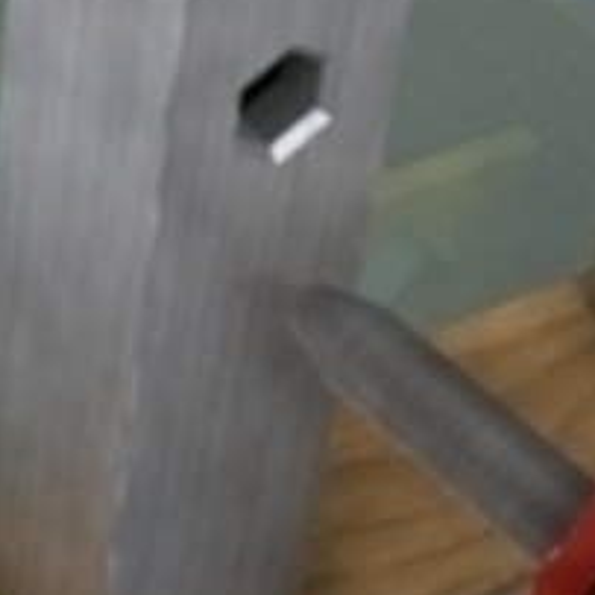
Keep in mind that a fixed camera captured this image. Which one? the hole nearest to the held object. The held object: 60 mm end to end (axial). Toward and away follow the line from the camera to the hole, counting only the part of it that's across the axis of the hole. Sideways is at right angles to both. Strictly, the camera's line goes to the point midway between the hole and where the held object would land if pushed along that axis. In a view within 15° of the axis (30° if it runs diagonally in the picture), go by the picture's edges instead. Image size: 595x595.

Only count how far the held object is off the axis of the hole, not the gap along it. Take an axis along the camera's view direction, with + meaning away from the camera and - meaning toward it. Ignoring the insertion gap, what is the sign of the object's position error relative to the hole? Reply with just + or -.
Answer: -

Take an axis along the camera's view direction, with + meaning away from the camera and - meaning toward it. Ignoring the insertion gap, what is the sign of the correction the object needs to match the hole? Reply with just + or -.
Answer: +

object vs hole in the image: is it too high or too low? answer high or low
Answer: low

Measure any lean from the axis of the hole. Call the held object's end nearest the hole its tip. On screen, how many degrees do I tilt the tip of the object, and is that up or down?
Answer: 3°, up

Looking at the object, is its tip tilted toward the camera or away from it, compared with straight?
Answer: toward

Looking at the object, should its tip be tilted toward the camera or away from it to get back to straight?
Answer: away
